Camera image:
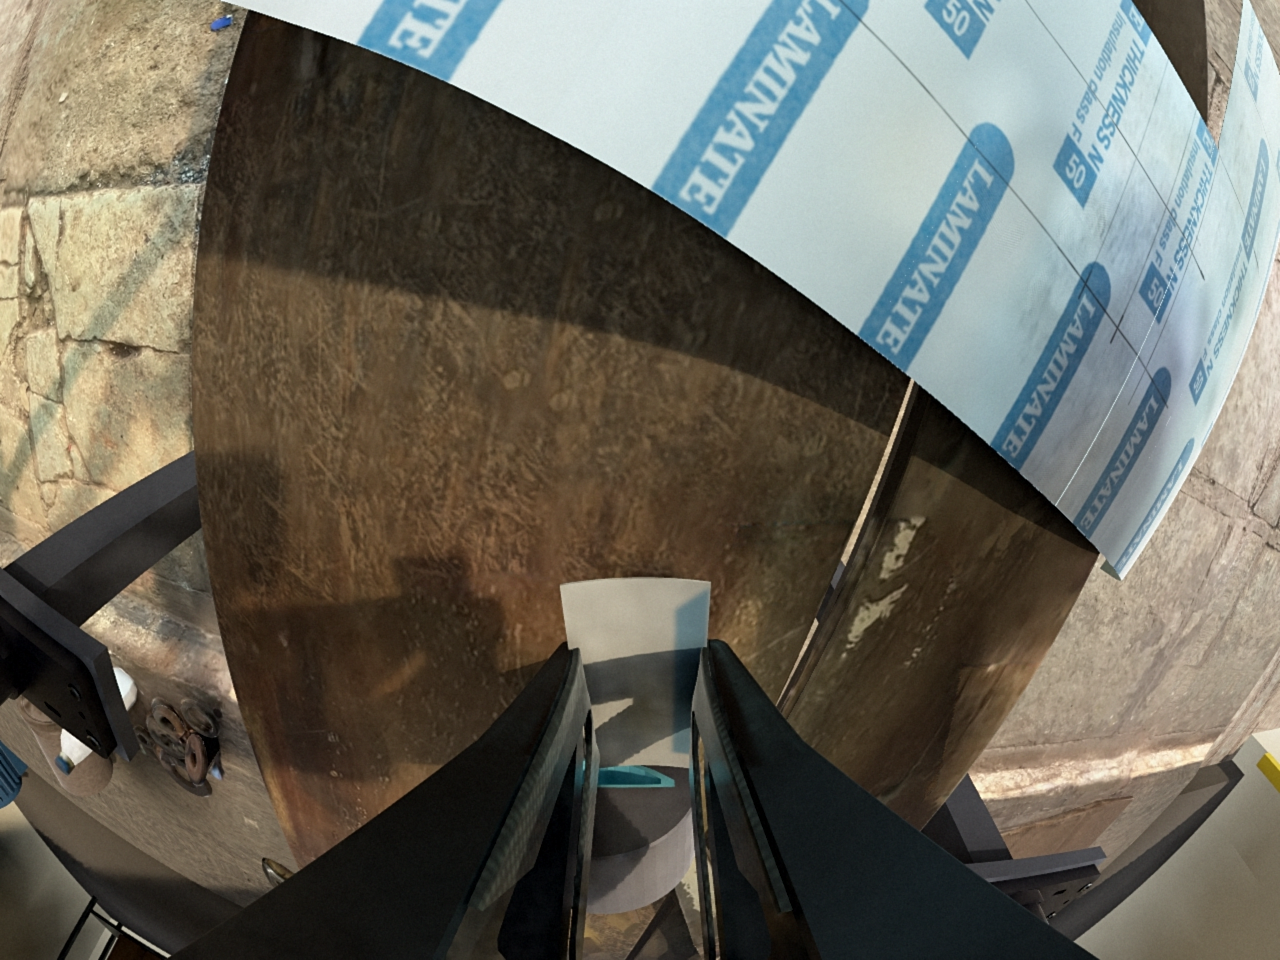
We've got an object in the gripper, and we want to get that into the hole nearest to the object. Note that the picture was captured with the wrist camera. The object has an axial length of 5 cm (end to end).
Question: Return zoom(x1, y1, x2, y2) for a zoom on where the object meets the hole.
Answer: zoom(470, 490, 880, 900)
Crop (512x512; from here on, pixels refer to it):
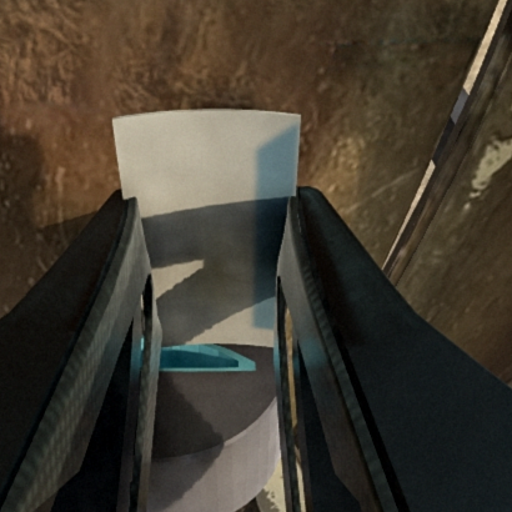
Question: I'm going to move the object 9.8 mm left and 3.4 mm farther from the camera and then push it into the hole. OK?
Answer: No. Tilt the object's tail end 6 degrees farther from the camera, pivoting on its leading end. Then make that move, and push it straight in.
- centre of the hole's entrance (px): (158, 352)
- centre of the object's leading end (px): (215, 346)
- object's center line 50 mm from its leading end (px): (206, 113)
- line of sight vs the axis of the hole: 39 degrees
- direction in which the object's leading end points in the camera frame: [0.02, 0.89, 0.46]
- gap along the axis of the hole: 4.6 mm
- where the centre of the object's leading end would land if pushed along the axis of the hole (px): (216, 362)
